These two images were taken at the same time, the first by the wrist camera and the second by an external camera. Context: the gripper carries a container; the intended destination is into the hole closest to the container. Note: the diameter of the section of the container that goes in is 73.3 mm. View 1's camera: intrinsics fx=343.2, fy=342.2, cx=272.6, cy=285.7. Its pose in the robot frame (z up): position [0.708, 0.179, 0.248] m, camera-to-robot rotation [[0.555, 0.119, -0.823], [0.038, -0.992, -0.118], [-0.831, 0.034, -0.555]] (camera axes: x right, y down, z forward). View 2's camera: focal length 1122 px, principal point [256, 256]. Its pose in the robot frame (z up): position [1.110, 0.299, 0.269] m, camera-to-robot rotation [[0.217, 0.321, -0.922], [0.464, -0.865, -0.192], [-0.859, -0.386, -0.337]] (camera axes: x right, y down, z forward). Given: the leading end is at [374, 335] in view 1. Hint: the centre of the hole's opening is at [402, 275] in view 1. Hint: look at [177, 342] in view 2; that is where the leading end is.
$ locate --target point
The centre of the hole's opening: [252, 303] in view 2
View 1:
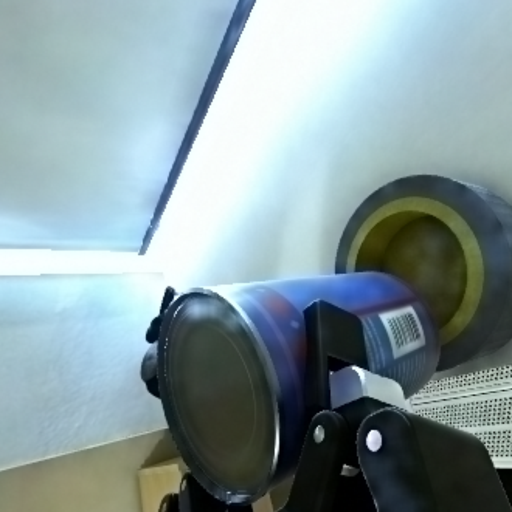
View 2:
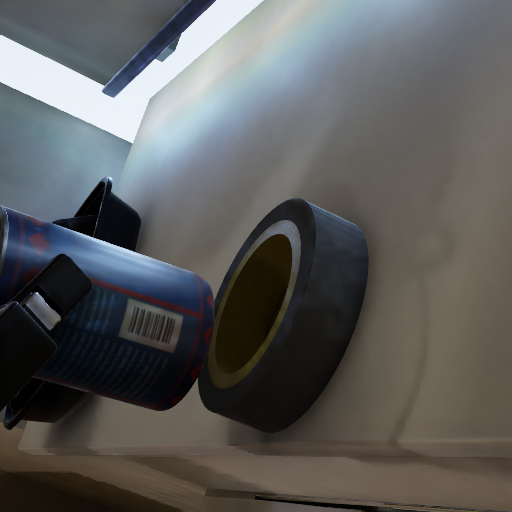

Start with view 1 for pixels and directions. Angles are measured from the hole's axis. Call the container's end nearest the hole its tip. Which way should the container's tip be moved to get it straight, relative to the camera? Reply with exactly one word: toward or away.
toward
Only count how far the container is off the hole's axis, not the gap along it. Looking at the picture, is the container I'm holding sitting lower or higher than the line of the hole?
lower
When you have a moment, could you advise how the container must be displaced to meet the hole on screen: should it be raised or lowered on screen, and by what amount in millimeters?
Raised, 34 mm
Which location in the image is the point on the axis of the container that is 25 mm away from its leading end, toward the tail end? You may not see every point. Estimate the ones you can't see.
[349, 343]
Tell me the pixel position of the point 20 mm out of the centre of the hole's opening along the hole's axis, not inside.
[381, 275]
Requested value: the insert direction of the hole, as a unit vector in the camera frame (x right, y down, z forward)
[0.83, -0.03, 0.56]
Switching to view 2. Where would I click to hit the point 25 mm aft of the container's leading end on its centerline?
[135, 328]
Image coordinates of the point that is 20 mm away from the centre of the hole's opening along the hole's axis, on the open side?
[219, 288]
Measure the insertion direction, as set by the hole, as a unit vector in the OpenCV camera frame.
[0.86, 0.39, 0.34]
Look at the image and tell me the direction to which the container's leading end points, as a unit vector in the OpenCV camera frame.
[0.82, 0.30, 0.49]
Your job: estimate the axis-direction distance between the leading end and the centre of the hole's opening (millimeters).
28
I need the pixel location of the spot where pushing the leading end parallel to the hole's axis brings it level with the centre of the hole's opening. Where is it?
[224, 361]
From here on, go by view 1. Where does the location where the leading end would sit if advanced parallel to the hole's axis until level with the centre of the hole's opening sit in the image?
[405, 329]
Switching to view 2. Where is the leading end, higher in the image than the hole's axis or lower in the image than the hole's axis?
Lower
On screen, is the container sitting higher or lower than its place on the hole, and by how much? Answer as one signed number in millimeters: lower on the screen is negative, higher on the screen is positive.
-34 mm
